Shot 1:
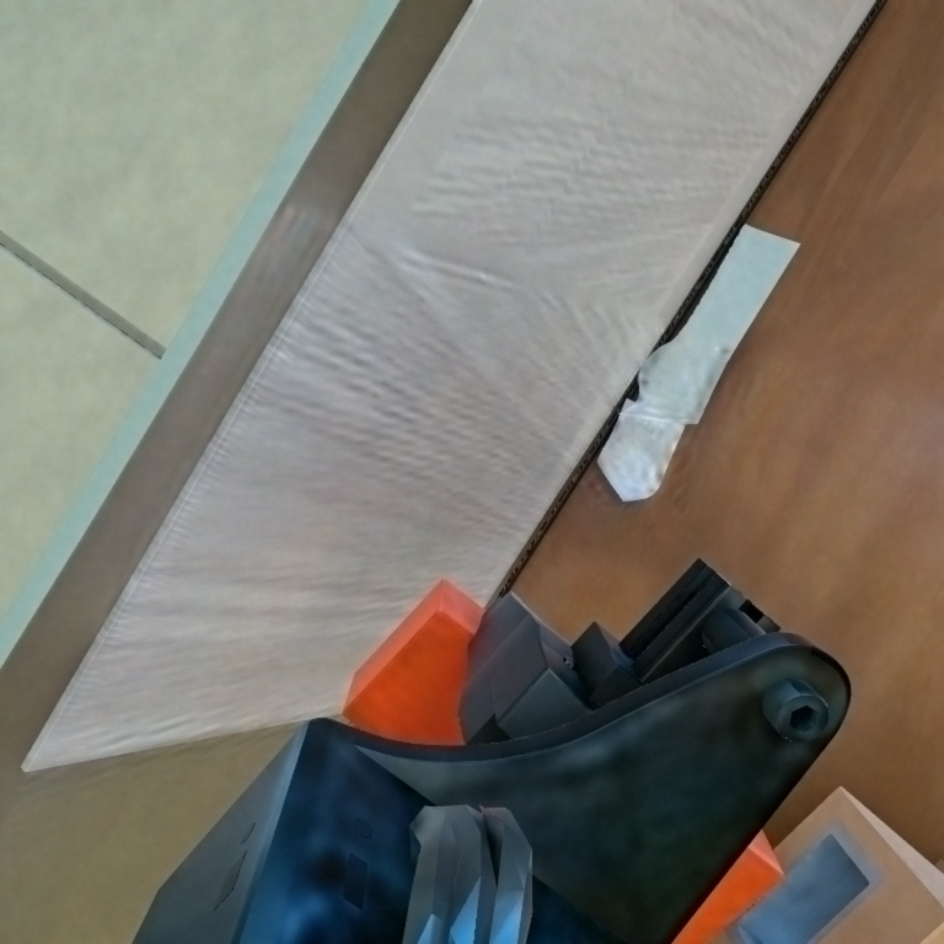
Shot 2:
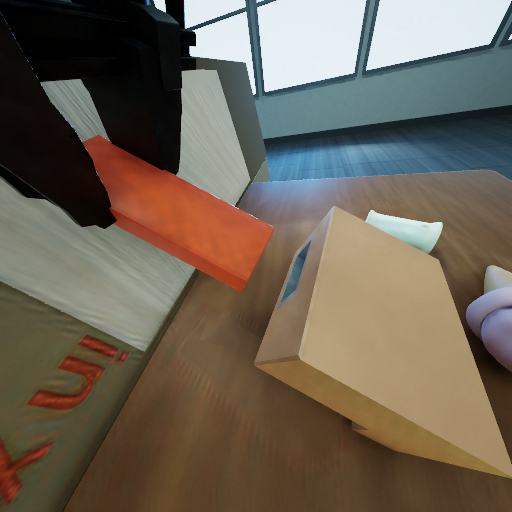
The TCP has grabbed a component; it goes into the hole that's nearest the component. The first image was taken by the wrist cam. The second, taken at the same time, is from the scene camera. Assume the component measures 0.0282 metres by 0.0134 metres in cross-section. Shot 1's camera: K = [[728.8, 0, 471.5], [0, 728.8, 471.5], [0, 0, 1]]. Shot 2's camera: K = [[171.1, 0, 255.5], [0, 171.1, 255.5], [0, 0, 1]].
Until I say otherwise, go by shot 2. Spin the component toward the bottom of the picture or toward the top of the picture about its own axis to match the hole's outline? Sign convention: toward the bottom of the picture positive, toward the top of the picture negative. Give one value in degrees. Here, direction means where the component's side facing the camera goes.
-6.6
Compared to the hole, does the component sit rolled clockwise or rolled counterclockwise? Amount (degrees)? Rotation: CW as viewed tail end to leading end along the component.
6.6° clockwise
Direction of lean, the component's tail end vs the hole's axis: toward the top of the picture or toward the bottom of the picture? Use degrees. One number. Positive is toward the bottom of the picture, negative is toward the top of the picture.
+0.5
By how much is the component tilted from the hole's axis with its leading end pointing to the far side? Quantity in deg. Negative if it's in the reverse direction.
+1.2
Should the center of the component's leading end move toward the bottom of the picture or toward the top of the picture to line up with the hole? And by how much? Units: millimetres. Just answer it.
3.9 mm up
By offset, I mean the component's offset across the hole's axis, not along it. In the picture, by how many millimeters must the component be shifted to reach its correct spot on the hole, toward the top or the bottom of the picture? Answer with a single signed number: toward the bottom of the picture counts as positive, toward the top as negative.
-3.9 mm
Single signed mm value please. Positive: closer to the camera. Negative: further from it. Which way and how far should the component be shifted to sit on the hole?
-6.9
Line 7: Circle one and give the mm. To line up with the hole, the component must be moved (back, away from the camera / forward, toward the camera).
Back, away from the camera, 6.9 mm
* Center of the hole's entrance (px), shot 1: [799, 904]
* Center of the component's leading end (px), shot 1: [723, 893]
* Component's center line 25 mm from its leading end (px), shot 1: [635, 826]
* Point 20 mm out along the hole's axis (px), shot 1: [734, 851]
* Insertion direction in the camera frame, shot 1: [0.75, 0.64, 0.16]
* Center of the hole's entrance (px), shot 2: [296, 269]
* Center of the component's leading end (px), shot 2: [258, 259]
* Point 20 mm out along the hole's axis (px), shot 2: [258, 249]
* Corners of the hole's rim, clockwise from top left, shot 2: [311, 239], [295, 289], [280, 302], [297, 256]
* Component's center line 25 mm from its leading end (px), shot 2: [206, 231]
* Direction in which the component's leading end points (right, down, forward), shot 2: [0.88, 0.47, -0.01]
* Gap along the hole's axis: 17.5 mm
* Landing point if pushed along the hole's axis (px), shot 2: [295, 279]
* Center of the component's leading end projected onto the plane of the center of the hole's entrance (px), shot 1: [781, 939]
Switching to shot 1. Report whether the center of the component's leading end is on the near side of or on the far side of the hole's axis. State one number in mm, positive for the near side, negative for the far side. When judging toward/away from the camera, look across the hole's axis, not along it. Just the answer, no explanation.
+0.5
